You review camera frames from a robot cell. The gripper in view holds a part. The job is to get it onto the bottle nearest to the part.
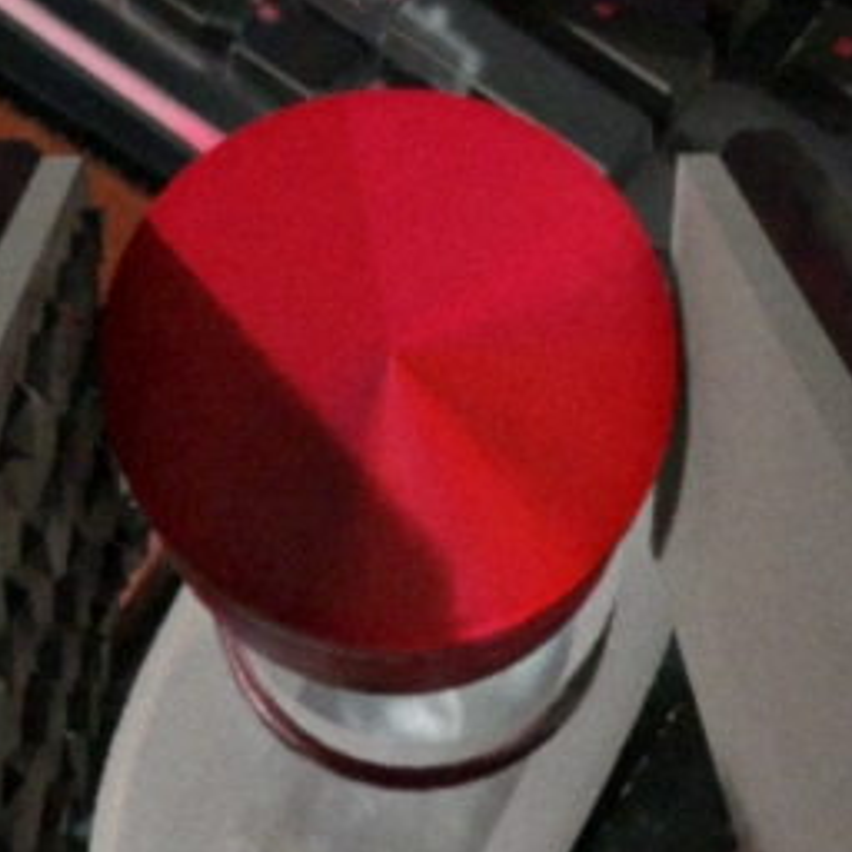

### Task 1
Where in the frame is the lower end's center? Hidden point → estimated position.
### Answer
[392, 442]

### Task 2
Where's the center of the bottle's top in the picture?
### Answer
[418, 535]

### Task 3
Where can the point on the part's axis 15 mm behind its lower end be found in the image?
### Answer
[392, 368]

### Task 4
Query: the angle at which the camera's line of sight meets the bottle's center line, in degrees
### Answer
12 deg

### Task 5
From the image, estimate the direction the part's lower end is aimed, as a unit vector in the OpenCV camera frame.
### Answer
[-0.03, 0.27, 0.96]

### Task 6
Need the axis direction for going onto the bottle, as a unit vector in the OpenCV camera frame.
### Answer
[-0.03, 0.28, 0.96]

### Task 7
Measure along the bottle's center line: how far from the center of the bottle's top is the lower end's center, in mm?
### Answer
Can't tell exactly when looking along the axis: about 0 to 9 mm. A look from the side would help.

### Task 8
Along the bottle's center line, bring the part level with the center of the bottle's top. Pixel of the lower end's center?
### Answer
[392, 453]

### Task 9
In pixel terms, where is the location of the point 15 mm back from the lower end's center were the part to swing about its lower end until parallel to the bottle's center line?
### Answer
[392, 367]

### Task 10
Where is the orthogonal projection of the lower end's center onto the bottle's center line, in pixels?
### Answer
[419, 526]

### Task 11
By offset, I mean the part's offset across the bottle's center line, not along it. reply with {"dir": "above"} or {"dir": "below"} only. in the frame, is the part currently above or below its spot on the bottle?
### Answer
{"dir": "above"}
